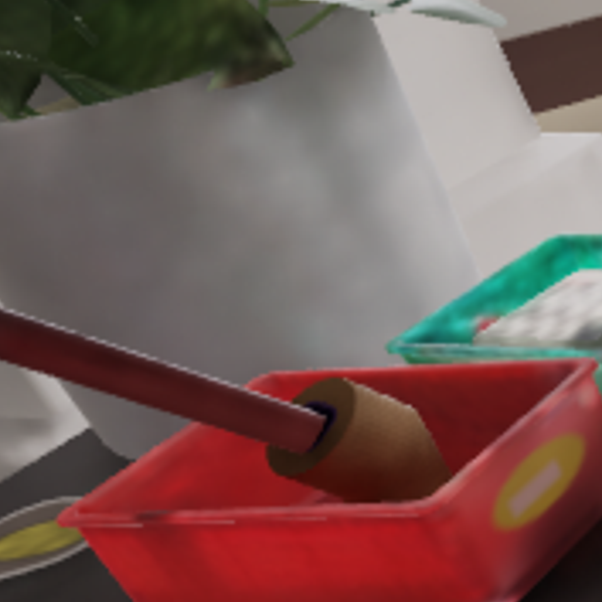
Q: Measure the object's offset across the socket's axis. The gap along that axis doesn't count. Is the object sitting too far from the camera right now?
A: No

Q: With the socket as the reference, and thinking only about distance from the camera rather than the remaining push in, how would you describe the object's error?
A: Closer to the camera than the target

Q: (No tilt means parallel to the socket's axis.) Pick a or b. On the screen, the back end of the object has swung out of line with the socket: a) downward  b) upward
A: a

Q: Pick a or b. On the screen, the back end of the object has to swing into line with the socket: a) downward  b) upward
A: b

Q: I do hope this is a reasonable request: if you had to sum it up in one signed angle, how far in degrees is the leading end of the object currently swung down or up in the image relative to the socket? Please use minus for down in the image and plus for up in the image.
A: +3°

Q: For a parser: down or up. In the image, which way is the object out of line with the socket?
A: down

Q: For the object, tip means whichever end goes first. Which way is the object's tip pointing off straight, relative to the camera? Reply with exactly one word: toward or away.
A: toward

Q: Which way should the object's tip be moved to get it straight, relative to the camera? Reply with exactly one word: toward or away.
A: away
